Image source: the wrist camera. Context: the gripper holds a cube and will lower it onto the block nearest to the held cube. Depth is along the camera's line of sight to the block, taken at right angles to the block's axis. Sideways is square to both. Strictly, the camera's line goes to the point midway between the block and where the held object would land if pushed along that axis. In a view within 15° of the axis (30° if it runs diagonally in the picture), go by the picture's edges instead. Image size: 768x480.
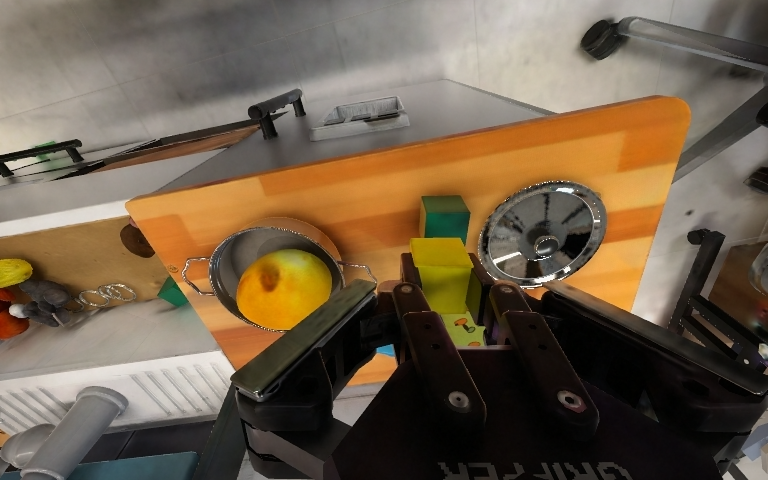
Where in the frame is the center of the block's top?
(446, 232)

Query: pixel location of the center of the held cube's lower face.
(433, 260)

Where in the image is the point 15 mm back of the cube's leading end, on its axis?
(437, 275)

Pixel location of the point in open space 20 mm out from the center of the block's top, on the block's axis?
(452, 248)

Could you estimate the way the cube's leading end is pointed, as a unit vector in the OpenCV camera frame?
[-0.01, -0.49, 0.87]

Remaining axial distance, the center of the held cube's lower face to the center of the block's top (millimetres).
31.5 mm

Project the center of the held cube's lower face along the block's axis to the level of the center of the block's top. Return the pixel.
(426, 233)

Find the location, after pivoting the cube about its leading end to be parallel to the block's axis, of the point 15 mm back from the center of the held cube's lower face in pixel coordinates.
(437, 276)

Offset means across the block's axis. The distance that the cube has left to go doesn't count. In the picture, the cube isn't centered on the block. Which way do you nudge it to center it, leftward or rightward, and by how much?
Rightward, 13.0 mm

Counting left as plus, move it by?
-13.0 mm

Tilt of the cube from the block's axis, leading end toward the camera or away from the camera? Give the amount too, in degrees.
1.3° away

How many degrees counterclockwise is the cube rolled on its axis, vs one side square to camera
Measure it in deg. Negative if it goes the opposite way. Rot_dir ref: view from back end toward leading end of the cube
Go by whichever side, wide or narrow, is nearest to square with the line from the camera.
-16.8

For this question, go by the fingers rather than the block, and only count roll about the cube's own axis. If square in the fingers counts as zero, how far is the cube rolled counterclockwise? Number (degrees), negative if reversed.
0.8

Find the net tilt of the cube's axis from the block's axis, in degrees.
1.4
